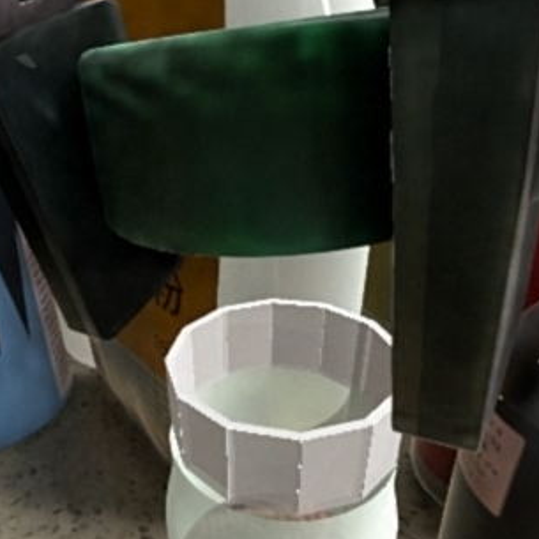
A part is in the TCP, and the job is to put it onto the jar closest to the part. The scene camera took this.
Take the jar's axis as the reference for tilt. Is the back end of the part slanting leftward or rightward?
It slants leftward.
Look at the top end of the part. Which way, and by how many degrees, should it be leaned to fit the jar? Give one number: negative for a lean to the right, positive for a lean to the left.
-3°
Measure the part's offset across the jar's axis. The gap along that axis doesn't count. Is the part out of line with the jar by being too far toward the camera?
Yes
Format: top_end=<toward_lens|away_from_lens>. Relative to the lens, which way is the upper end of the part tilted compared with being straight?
top_end=away_from_lens
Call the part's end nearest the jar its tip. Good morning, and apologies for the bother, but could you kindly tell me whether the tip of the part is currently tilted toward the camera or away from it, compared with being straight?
Toward
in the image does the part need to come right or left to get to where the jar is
right
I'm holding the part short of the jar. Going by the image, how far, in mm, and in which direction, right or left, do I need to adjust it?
1.4 mm, right
